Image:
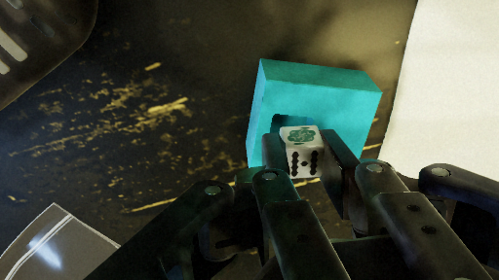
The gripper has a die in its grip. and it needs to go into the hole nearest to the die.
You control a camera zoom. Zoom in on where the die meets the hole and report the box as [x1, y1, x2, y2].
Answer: [240, 90, 360, 210]
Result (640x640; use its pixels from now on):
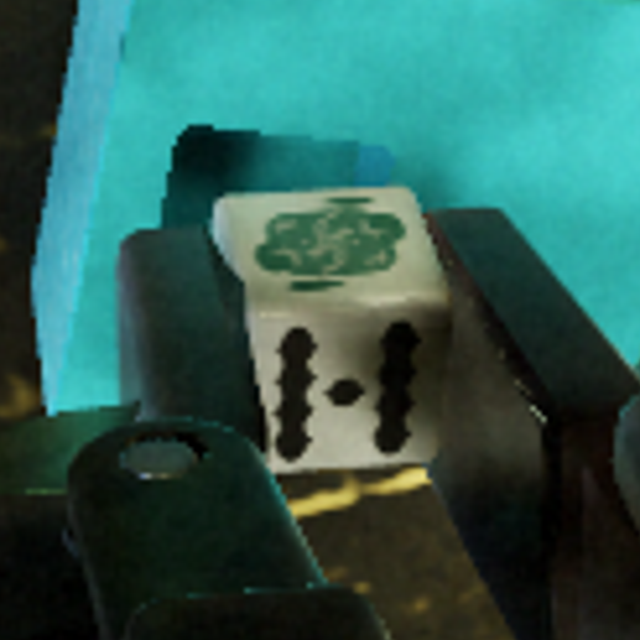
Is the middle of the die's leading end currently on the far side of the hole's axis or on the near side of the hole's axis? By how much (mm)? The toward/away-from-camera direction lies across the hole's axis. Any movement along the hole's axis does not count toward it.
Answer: far side, 2.5 mm
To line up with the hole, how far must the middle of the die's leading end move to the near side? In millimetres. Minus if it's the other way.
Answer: +2.5
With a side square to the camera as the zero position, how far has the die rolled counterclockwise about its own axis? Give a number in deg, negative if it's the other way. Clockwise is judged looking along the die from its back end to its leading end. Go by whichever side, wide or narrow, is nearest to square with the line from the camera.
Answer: -18
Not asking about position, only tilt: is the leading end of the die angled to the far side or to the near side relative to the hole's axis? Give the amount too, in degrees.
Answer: near side, 3°
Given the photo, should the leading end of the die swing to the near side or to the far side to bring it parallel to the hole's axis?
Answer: far side
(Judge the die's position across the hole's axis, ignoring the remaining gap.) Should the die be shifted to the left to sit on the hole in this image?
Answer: Yes
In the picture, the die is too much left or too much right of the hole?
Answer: Too much right
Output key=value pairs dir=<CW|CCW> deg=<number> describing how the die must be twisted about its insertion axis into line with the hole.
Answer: dir=CW deg=9
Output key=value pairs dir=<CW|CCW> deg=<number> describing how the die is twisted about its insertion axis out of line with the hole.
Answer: dir=CCW deg=9
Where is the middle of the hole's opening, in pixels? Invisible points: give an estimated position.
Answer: [267, 232]
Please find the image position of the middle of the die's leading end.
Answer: [307, 267]
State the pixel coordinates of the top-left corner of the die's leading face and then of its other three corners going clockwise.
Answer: [211, 189], [414, 178], [398, 341], [204, 353]
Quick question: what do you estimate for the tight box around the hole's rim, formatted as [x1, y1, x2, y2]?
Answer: [139, 123, 399, 334]
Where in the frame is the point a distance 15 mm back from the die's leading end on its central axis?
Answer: [344, 381]
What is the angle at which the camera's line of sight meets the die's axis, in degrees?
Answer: 36°
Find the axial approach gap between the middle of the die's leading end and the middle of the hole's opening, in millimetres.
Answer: 3.0 mm
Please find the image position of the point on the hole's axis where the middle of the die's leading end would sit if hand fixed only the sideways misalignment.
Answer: [273, 251]
